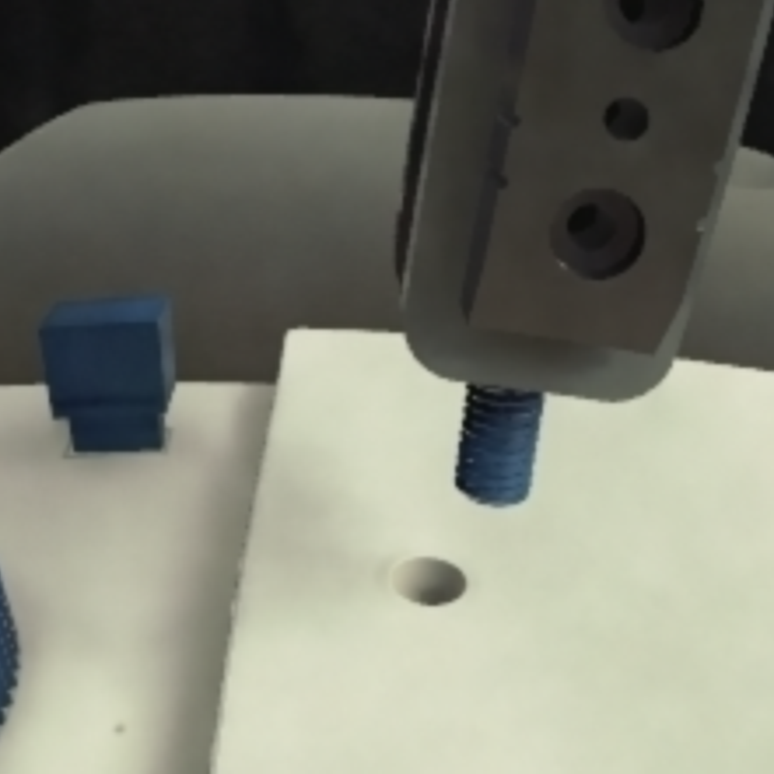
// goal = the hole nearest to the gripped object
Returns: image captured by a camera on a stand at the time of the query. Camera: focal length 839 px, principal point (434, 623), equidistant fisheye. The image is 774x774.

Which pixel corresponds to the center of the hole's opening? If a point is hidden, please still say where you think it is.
(428, 579)

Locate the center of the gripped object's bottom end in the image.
(491, 488)

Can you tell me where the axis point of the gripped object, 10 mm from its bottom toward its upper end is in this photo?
(505, 401)

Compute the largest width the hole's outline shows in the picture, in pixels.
75 px

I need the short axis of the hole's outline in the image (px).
47 px

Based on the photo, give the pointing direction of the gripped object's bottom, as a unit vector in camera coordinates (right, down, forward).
[-0.09, 0.75, 0.66]

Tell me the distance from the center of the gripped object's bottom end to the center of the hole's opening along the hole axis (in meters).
0.0177 m

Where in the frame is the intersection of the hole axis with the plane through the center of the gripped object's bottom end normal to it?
(443, 453)

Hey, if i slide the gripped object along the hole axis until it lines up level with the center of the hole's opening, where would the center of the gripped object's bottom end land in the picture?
(469, 616)

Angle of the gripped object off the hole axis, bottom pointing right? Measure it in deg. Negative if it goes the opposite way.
0.4

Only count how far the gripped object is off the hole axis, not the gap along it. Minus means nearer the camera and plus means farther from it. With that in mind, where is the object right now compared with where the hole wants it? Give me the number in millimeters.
-5.6 mm

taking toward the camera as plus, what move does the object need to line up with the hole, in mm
-5.6 mm

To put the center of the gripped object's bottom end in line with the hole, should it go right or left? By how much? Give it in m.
Left, 0.0055 m

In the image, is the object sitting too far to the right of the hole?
Yes

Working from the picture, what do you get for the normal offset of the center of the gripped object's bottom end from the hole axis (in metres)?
0.0078 m

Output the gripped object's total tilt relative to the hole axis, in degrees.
0.9°
